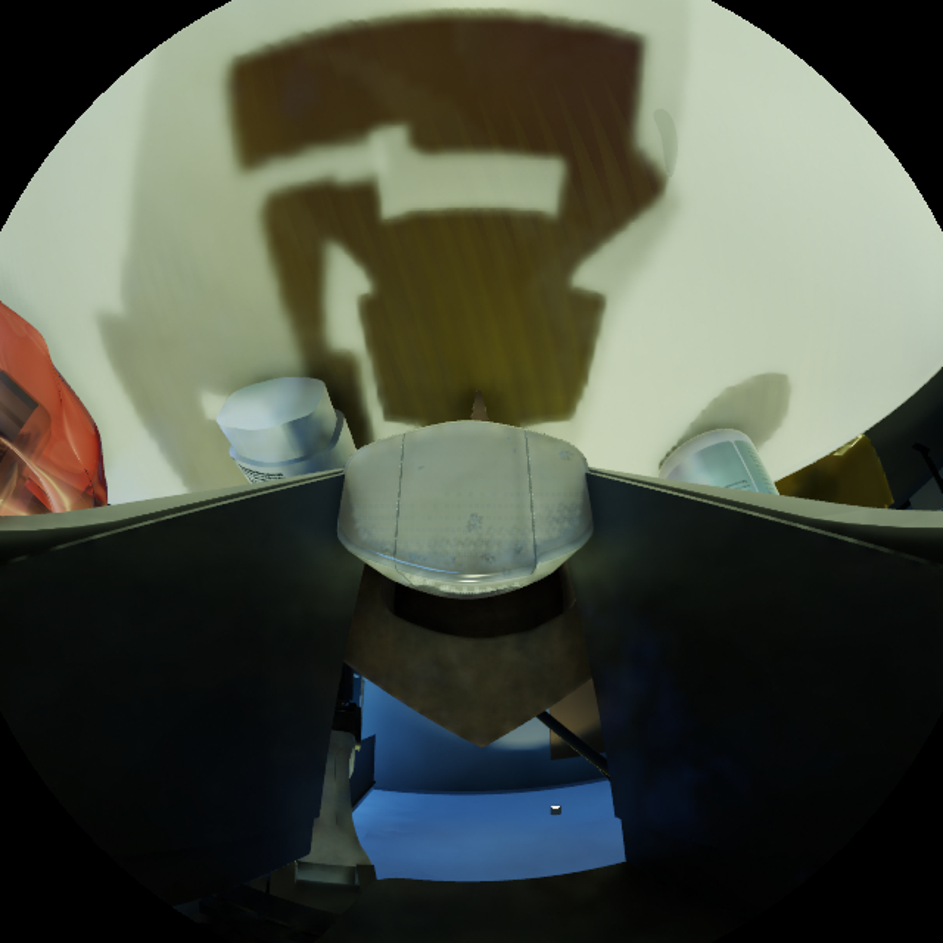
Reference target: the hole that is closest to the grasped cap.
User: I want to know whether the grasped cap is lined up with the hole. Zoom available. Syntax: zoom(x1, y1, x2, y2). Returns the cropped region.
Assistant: zoom(280, 340, 630, 690)
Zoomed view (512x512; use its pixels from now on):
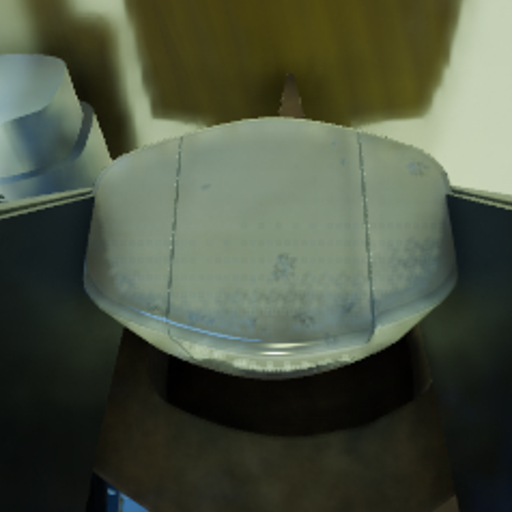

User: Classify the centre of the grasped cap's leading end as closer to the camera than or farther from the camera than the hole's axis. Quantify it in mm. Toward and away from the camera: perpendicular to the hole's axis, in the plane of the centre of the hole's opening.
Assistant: farther, 8 mm

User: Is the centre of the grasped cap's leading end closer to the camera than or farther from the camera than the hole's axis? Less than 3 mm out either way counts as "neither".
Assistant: farther

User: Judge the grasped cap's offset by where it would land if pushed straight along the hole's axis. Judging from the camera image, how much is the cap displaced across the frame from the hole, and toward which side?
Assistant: 3 mm toward the left

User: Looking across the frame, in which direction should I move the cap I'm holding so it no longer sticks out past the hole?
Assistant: To the right.

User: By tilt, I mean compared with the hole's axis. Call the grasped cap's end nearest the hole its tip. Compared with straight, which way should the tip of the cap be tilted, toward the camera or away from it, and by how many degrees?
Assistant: Toward the camera, 13°

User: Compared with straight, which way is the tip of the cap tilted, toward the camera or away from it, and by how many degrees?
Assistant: Away from the camera, 13°

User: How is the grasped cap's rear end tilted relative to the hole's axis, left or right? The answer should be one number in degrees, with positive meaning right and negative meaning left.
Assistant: 0
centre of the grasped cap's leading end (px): (273, 284)
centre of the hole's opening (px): (292, 339)
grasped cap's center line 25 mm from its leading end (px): (268, 227)
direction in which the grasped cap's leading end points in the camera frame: [0.01, 0.43, 0.90]
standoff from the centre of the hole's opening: 4 mm
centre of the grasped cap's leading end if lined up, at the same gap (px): (292, 330)
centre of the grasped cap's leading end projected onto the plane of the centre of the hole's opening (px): (273, 295)
